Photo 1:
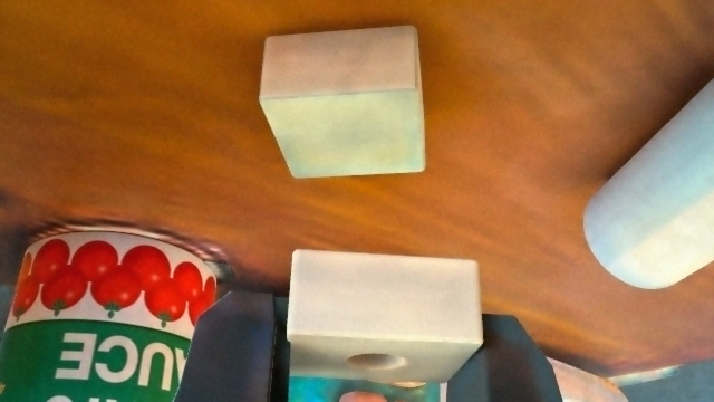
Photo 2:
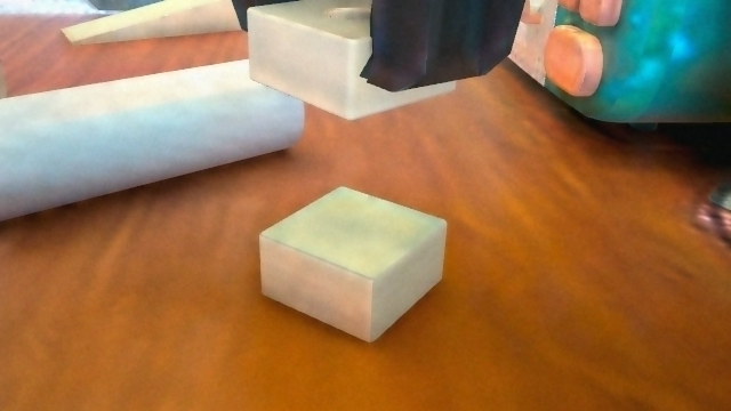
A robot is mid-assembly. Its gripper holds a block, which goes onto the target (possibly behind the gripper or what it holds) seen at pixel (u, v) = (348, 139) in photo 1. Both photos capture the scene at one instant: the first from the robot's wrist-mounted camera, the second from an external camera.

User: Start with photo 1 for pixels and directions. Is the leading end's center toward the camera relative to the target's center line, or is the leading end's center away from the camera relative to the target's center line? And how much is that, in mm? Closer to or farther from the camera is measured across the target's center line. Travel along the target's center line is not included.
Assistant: 4.3 mm away
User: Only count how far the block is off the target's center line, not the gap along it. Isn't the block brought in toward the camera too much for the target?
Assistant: No
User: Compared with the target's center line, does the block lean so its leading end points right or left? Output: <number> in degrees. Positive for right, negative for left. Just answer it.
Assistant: +1
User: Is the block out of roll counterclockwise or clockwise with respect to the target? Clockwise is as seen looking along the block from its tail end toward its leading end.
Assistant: Clockwise
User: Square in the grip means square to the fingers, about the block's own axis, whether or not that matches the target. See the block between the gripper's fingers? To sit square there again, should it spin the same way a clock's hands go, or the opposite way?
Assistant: It should spin the same way as a clock's hands, by 3°.
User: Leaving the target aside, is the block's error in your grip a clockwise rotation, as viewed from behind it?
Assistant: No
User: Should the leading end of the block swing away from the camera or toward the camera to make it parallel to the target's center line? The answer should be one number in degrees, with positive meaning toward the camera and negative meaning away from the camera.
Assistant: 0
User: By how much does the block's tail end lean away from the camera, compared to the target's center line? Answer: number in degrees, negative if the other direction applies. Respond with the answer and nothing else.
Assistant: 0
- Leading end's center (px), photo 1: (377, 283)
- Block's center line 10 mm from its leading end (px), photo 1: (376, 336)
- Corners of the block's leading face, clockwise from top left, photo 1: (293, 246), (480, 258), (444, 313), (292, 304)
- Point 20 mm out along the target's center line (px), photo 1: (345, 230)
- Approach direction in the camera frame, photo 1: [0.02, -0.89, 0.46]
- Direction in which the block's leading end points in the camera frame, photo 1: [0.03, -0.89, 0.46]
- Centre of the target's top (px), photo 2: (355, 226)
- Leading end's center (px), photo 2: (352, 85)
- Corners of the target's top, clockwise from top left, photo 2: (255, 232), (341, 183), (450, 219), (374, 280)
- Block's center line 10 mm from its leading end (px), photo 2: (353, 36)
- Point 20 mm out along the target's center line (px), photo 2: (358, 138)
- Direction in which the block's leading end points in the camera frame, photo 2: [-0.04, 0.89, 0.46]
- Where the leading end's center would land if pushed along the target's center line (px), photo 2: (349, 210)
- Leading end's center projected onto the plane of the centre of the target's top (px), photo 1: (378, 151)
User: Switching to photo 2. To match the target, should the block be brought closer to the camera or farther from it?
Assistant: Closer
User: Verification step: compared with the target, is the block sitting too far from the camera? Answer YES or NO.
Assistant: YES
